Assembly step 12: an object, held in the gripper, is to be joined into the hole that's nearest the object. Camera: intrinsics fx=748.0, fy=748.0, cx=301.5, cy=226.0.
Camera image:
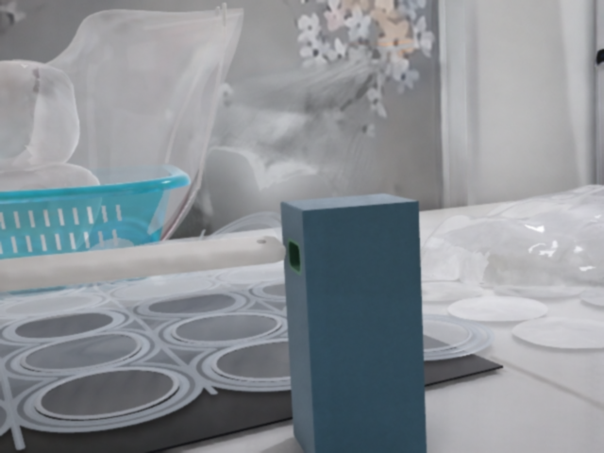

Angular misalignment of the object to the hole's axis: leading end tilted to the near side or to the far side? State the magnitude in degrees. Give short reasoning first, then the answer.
If it were straight, the object would be seen about 78° from end-on
It's seen about 70° from end-on
Its tail end leans 78 - 70 = 8° to the near side, so its leading end points to the far side
Final answer: 8 degrees to the far side
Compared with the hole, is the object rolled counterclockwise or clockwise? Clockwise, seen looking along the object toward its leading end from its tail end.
Clockwise
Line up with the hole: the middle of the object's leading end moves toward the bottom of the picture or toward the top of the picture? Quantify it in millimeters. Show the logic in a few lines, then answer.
Leading end at (281, 247), hole at (294, 256)
Gap along the axis ≈ 3.5 mm
Pushed straight in, it lands at (292, 246)
Its miss has a component of 9.5 px toward the top of the picture
Scale that way ≈ 3.16 px/mm
Offset = 9.5 / 3.16 = 3.0 mm
Final answer: 3.0 mm down
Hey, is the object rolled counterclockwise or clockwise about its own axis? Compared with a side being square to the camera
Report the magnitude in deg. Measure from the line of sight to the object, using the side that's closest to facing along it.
25 degrees clockwise
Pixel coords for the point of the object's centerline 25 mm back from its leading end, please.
(205, 255)
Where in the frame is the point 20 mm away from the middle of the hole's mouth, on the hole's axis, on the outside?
(231, 262)
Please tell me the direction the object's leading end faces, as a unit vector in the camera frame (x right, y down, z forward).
[0.92, -0.08, 0.38]
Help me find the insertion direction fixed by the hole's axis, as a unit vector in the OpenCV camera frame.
[0.97, -0.08, 0.24]
